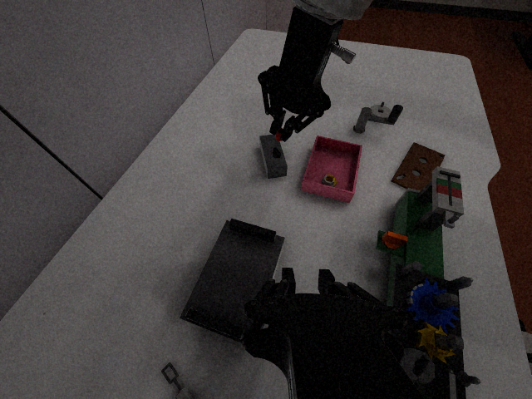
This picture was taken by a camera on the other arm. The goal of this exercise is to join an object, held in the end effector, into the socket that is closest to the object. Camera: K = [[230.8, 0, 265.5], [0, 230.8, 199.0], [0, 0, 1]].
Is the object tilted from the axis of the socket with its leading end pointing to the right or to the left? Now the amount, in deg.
left, 8 deg

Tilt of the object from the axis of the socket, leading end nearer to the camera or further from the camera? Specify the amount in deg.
further, 6 deg

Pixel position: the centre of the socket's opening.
[276, 152]

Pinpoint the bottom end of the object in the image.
[278, 135]

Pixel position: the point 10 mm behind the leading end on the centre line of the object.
[279, 130]

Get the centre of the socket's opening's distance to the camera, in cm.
37.3 cm

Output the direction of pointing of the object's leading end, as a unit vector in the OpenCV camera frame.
[-0.13, 0.44, 0.89]

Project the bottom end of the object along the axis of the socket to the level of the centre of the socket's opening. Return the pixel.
[277, 151]

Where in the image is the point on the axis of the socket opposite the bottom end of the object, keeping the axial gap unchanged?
[276, 136]
